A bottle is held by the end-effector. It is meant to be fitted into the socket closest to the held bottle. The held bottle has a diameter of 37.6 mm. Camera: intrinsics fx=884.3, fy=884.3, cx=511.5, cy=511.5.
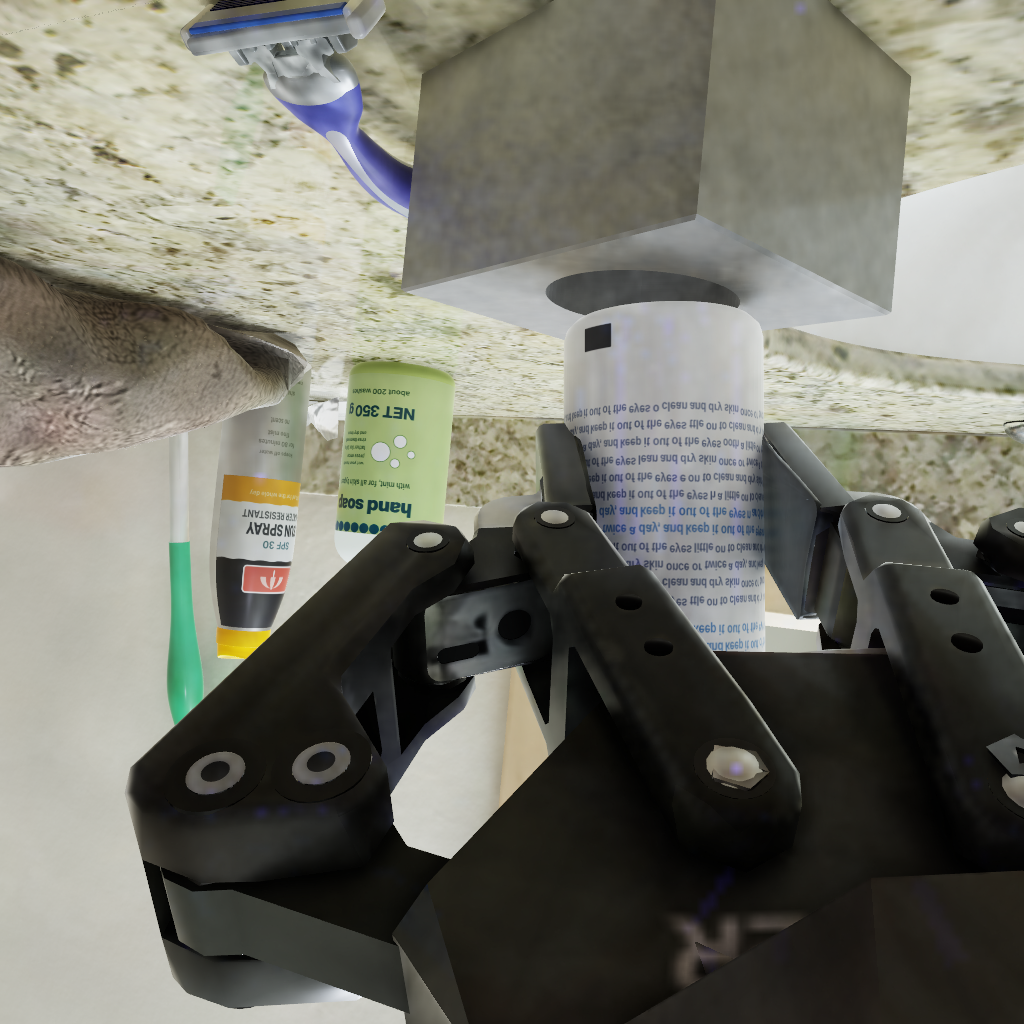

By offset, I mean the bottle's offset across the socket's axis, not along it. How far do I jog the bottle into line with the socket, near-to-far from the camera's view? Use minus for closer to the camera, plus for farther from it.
+5.5 mm
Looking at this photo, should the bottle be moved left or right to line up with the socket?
It should be moved left.
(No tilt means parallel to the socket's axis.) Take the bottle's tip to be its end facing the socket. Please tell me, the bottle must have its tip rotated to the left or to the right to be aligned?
To the right.
